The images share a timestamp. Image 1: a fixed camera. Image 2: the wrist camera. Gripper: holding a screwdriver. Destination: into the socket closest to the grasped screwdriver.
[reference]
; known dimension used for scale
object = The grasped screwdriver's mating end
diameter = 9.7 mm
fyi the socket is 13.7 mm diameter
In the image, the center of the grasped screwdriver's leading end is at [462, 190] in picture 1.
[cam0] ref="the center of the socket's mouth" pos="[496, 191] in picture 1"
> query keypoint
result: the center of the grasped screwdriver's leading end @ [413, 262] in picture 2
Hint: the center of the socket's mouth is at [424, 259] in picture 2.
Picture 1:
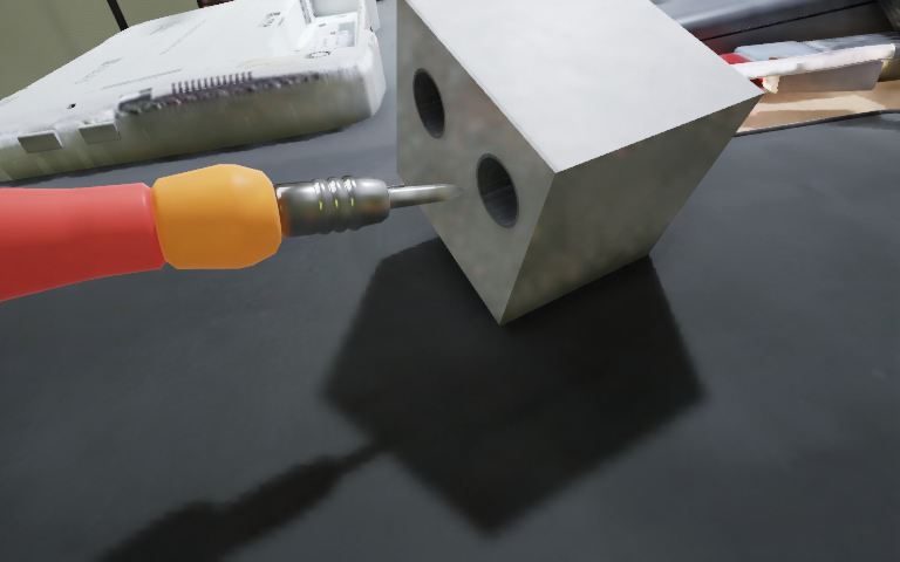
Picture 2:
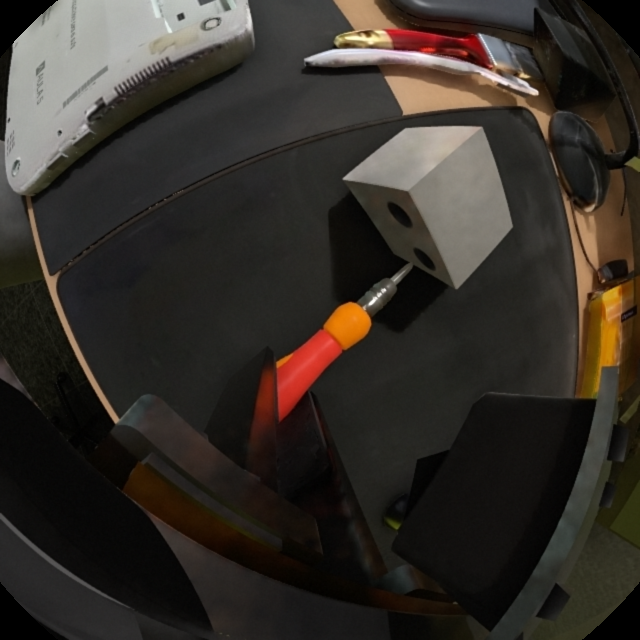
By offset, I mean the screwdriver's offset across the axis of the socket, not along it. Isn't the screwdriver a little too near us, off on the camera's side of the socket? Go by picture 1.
No

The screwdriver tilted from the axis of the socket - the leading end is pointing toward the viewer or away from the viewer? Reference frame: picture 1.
away

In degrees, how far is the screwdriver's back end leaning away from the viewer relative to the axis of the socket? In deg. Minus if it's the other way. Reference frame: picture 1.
-2.6

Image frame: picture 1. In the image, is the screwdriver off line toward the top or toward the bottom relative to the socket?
Toward the top

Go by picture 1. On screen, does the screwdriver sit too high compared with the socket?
Yes

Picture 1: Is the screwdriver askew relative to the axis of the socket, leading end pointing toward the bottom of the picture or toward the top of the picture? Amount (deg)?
down, 12.1°

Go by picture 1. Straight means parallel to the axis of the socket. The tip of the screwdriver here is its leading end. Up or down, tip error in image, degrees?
Down 12.1°
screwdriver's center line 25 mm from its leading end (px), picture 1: [334, 205]
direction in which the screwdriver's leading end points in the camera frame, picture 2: [0.73, -0.67, 0.13]
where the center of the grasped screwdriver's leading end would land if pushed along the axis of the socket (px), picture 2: [421, 254]
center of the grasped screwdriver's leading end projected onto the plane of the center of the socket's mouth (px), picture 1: [487, 181]
